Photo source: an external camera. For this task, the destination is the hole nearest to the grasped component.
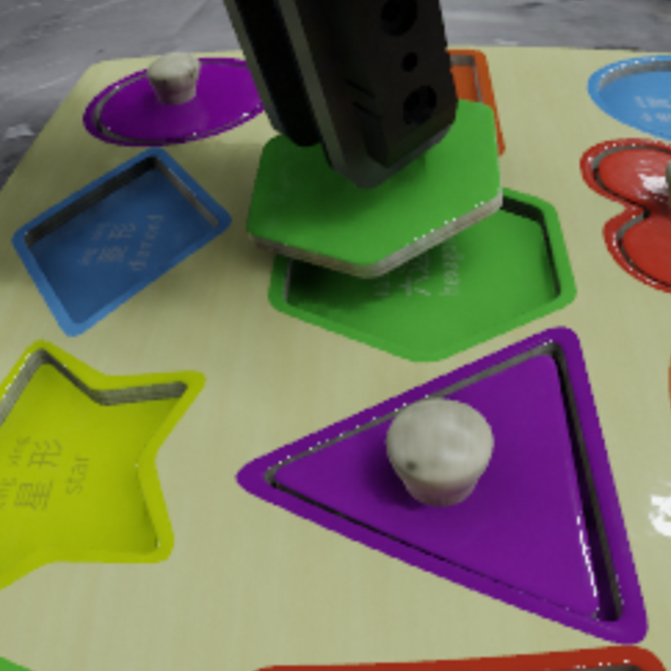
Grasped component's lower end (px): (377,178)
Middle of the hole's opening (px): (420,248)
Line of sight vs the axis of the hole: 54 degrees
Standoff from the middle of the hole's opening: 9 mm
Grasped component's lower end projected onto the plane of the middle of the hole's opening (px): (378,219)
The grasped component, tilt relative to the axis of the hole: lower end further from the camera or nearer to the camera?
Further
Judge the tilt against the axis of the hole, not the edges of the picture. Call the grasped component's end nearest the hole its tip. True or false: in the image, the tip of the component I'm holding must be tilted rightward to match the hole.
False
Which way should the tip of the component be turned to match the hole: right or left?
Left
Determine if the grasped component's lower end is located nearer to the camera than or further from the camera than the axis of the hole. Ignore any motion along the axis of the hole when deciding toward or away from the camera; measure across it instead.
Further
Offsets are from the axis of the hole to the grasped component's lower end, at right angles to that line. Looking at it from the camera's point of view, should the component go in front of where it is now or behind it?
front
